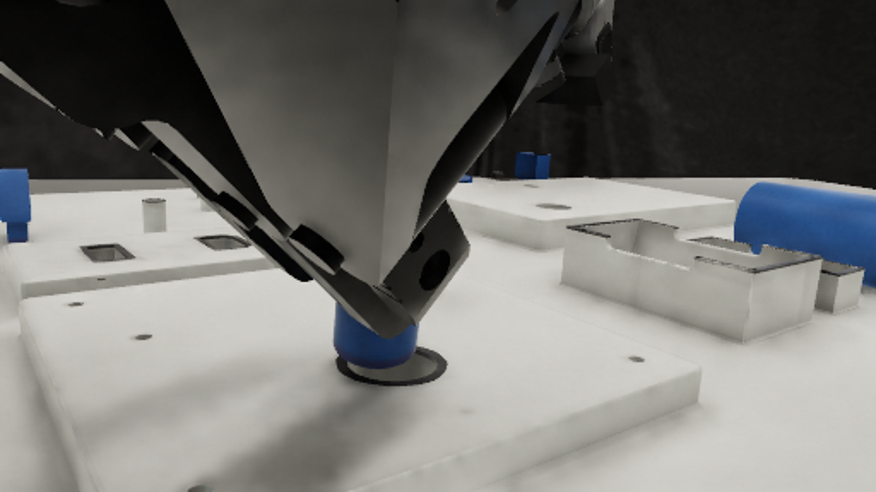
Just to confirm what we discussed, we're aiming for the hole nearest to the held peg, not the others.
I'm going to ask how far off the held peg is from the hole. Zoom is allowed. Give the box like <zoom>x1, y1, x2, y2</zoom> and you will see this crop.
<zoom>290, 250, 510, 470</zoom>
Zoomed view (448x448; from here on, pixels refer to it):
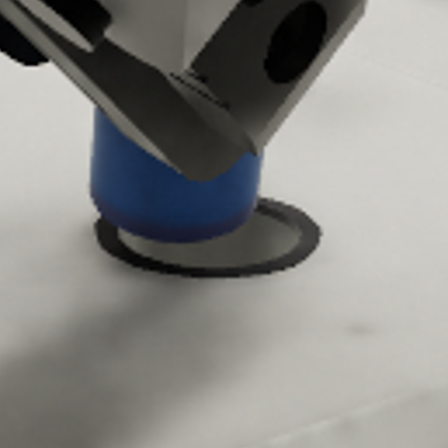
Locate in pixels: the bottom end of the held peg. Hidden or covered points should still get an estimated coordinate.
(173, 193)
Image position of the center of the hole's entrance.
(210, 230)
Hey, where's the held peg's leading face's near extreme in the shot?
(168, 247)
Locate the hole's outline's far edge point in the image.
(210, 197)
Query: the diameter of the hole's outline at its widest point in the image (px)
181 px
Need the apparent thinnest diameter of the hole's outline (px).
70 px
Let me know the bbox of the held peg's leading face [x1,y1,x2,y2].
[88, 145, 257, 247]
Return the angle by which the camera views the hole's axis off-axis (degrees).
67°
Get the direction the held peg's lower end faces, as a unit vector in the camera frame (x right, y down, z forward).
[-0.13, 0.88, 0.46]
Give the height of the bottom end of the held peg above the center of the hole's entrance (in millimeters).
4.2 mm
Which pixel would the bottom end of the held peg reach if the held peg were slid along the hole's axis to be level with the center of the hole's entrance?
(172, 235)
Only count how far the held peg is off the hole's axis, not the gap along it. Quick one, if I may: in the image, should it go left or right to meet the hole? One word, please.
right
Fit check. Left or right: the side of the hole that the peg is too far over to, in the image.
Left
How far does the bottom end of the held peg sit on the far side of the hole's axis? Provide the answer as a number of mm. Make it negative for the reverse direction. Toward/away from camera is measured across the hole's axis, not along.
-1.3
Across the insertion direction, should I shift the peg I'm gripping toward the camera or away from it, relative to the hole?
I should shift it away from the camera.
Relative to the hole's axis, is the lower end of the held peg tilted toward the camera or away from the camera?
away
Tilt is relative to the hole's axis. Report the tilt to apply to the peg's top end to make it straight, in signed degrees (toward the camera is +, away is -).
-15°
